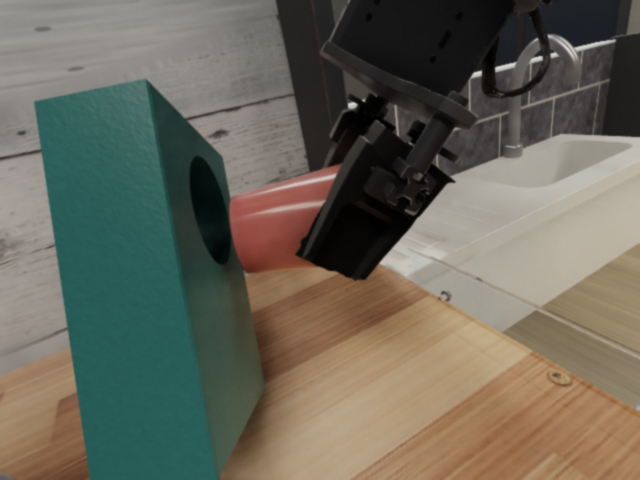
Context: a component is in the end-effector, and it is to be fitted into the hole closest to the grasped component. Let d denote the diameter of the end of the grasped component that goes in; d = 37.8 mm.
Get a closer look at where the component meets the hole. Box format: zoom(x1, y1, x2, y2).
zoom(80, 90, 340, 350)
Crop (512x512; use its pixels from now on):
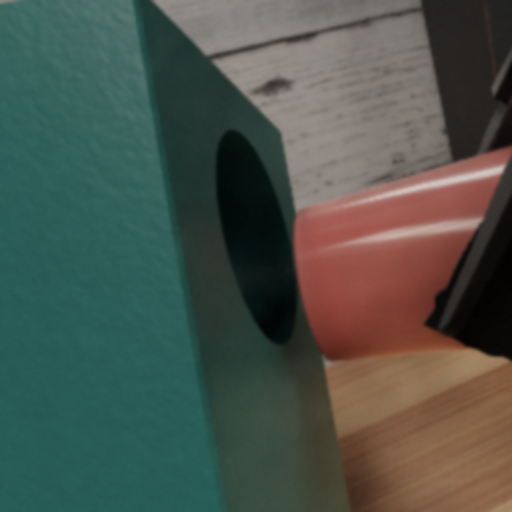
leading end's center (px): (317, 285)
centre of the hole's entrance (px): (261, 238)
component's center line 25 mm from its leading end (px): (433, 263)
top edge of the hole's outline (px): (236, 130)
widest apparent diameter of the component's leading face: 157 px
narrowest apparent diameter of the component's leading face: 36 px
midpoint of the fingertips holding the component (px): (481, 301)
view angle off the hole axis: 74°
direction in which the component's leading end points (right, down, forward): [-0.98, 0.19, 0.01]
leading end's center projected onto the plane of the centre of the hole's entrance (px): (282, 292)

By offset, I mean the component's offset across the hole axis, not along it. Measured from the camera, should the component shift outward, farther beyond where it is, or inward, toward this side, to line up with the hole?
Inward

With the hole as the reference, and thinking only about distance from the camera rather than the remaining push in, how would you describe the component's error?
Further from the camera than the target

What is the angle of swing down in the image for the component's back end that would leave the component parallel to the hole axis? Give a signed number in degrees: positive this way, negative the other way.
0

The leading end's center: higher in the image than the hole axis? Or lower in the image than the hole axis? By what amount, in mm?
lower, 12 mm
